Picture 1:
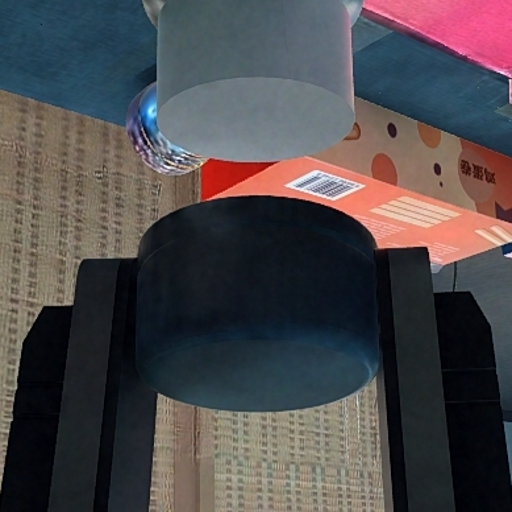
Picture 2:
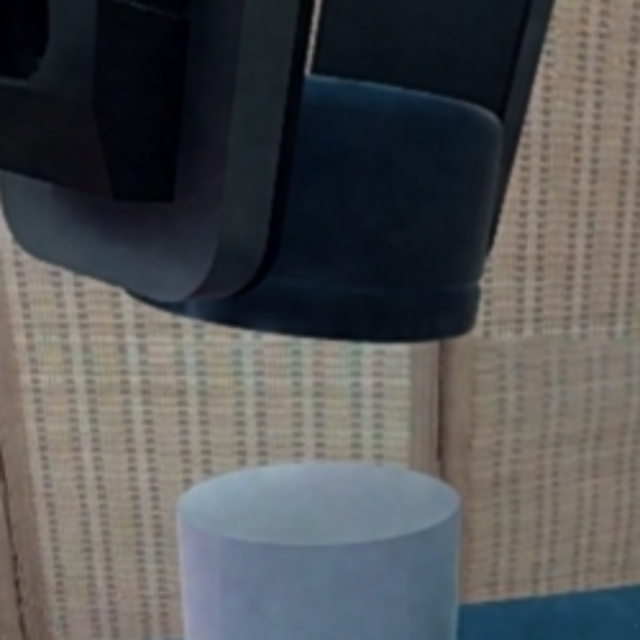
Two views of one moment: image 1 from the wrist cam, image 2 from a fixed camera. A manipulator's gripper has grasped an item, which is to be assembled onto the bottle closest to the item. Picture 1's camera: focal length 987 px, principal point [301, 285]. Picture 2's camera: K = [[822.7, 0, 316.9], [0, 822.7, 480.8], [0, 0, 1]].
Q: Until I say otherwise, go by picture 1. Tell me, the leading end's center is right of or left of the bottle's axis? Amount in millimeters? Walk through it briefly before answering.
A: Leading end at [258, 253], bottle at [256, 124]
Gap along the axis ≈ 17.8 mm
Pushed straight on, it lands at [256, 130]
Its miss has a component of 0.5 px right
Scale that way ≈ 7.3 px/mm
Offset = 0.5 / 7.3 = 0.1 mm
=> Right, 0.1 mm
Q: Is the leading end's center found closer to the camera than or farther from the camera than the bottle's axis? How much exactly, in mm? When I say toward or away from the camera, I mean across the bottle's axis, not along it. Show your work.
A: Picture 1: leading end at [258, 253], bottle at [256, 124]
Picture 2: leading end at [300, 305], bottle at [317, 495]
Let g be the gap along the axis, d the offset away from picture 1's camera, and s the offset to the right in picture 1
s ≈ 0.1 mm
In picture 1 it looks 16.8 mm out along the axis: 0.9 g + 0.43 d = 16.8
In picture 2 it looks -1.4 mm across the axis (right is positive): -0.77 d - 0.63 s = -1.4
Solving: g = 17.8 mm, d = 1.7 mm
=> Farther, 1.7 mm
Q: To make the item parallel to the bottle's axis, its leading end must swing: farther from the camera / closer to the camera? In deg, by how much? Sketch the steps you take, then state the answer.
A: If it were straight, the item would be seen about 72° from end-on
It's seen about 63° from end-on
Its tail end leans 72 - 63 = 9° closer to the camera, so its leading end points farther from the camera
=> Closer, 9°
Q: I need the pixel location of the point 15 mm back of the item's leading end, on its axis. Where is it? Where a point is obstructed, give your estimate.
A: [258, 359]
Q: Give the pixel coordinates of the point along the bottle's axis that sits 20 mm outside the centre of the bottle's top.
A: [258, 265]
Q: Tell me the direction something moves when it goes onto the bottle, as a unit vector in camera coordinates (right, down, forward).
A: [-0.03, -0.96, 0.28]
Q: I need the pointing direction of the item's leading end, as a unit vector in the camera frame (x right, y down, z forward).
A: [-0.02, -0.91, 0.42]
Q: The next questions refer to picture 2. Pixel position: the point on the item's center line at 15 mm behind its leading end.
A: [319, 128]
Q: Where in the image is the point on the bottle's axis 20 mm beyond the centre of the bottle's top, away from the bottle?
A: [315, 281]
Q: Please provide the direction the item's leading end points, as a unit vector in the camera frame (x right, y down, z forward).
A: [-0.12, 0.93, 0.35]
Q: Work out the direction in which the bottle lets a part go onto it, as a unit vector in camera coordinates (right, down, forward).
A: [0.01, 0.96, 0.27]
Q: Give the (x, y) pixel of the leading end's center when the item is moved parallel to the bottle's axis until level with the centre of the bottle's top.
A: [303, 492]
